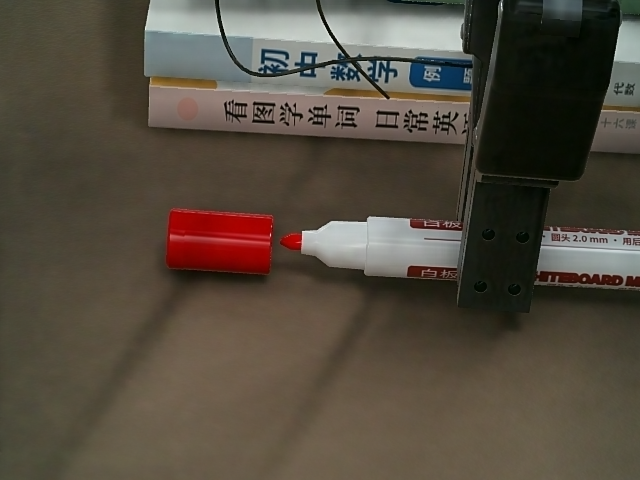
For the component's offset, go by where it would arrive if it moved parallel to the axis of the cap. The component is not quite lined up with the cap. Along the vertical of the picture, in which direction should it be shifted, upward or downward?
Downward
